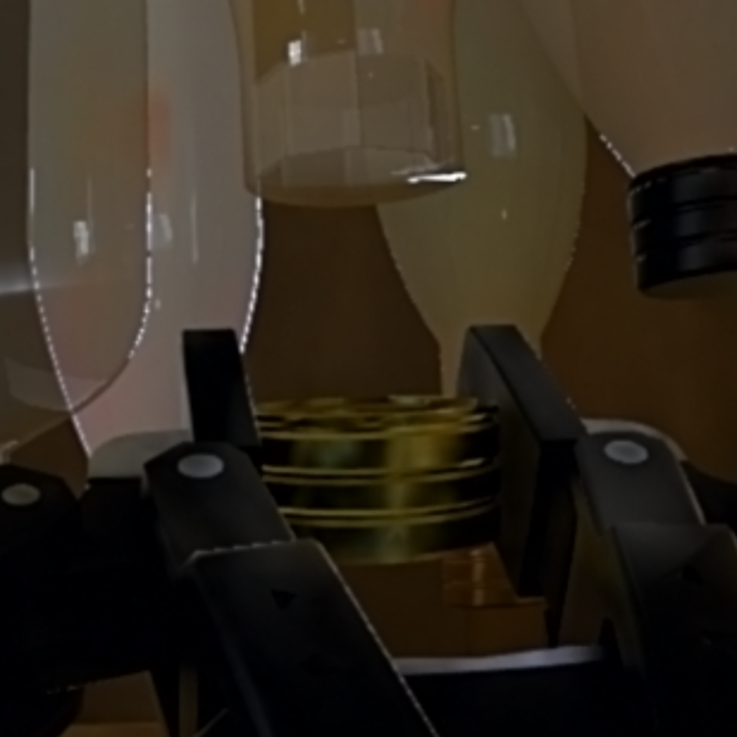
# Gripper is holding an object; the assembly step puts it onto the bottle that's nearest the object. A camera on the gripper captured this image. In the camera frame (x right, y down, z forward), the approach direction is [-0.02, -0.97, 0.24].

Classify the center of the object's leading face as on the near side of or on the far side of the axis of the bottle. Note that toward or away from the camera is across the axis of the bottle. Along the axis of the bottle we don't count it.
Near side

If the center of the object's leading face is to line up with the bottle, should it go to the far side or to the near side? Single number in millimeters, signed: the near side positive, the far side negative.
-15

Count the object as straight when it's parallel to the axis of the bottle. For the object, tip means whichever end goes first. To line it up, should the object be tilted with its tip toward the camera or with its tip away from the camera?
Tilt it 8° with its tip away from the camera.

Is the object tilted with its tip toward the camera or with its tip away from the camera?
It's tilted 8° with its tip toward the camera.

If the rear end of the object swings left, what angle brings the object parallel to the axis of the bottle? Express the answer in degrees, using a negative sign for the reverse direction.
-1

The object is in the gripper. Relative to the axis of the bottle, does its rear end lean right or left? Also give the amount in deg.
1° left
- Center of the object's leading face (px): (366,404)
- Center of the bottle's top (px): (354,180)
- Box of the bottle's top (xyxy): [243, 148, 464, 206]
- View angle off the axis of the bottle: 75°
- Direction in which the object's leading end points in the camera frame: [-0.02, -0.99, 0.11]
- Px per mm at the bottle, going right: 6.9
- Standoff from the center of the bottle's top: 34 mm
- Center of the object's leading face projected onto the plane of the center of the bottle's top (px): (353,152)
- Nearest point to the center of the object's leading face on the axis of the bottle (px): (365,412)
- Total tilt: 8°
